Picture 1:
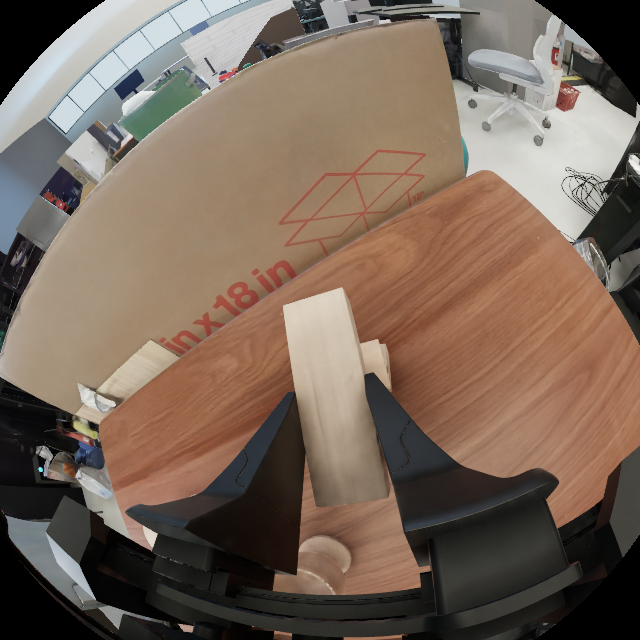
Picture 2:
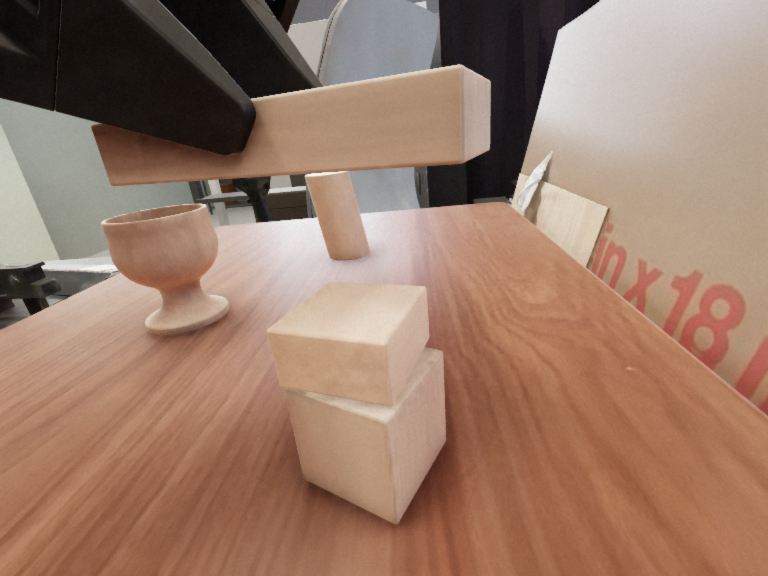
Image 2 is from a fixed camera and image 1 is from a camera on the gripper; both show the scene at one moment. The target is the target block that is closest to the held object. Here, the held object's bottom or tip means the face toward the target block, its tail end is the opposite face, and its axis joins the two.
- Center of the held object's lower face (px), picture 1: (339, 397)
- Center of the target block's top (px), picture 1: (359, 368)
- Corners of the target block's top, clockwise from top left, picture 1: (329, 350), (378, 337), (391, 387), (339, 399)
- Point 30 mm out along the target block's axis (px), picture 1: (349, 358)
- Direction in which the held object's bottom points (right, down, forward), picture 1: [0.29, 0.33, 0.90]
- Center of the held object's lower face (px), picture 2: (289, 169)
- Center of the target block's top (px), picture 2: (351, 305)
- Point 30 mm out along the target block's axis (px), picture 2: (332, 173)
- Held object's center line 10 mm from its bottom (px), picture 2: (281, 124)
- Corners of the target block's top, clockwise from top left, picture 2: (261, 329), (329, 279), (429, 285), (385, 344)
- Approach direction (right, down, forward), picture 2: [0.10, 0.92, 0.37]
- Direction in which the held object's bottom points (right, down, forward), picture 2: [0.09, 0.92, 0.37]
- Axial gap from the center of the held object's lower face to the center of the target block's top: 31 mm
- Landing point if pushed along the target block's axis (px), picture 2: (311, 288)
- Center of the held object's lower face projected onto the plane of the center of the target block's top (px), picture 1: (351, 400)
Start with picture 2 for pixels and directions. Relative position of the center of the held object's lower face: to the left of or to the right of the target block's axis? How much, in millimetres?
9 mm left
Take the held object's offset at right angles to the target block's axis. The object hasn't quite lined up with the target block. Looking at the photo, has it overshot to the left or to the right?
It has overshot to the left.
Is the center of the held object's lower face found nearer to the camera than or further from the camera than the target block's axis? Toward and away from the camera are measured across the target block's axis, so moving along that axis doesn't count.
Further
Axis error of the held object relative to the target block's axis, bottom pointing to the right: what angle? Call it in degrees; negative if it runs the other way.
0
